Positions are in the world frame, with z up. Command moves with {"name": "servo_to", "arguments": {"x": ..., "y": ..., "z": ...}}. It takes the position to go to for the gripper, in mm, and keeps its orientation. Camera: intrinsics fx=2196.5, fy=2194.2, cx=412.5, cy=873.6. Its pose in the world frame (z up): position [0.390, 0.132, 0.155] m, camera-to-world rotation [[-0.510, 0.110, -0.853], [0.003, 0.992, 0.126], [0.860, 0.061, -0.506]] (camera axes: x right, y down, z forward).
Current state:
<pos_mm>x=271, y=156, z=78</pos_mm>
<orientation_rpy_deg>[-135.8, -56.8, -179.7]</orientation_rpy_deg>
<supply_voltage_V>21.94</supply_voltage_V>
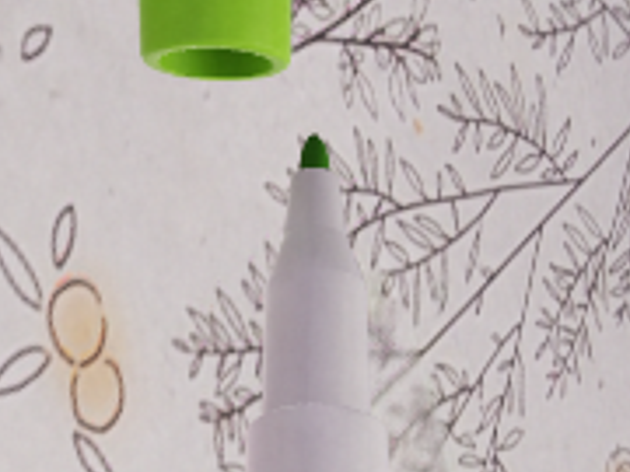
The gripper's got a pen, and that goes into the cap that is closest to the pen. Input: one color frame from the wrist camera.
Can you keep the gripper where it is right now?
{"name": "servo_to", "arguments": {"x": 271, "y": 156, "z": 78}}
